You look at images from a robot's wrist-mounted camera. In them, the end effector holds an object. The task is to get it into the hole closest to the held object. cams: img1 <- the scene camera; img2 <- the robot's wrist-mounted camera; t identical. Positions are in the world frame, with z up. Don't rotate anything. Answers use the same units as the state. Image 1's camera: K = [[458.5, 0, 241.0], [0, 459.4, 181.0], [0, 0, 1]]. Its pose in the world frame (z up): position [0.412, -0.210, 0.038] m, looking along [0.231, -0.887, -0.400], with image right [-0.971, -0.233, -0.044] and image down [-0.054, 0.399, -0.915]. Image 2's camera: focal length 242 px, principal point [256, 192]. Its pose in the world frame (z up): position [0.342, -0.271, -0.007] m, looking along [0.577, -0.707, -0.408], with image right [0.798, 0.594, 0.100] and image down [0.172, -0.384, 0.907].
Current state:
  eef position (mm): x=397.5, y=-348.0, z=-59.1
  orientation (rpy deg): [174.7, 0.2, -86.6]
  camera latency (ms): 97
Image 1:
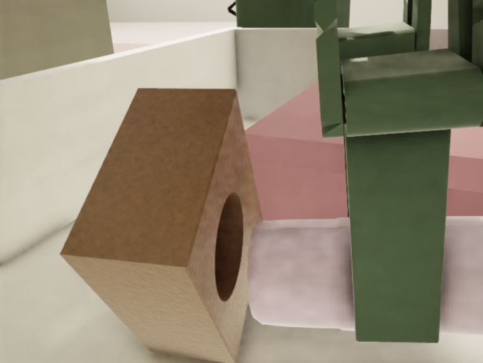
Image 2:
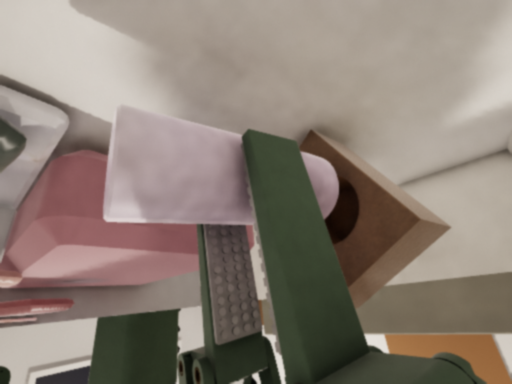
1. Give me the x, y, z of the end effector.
x=397.5, y=-348.0, z=-59.1
